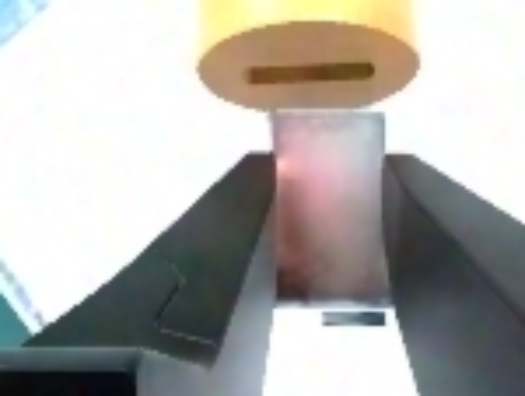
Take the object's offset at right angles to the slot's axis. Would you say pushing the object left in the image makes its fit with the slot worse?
No
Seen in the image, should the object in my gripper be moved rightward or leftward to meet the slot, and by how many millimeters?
Leftward, 2.4 mm
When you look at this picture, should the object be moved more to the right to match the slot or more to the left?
left
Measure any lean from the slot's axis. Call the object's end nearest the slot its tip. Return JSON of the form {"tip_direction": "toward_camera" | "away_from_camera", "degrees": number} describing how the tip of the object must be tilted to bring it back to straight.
{"tip_direction": "away_from_camera", "degrees": 5}
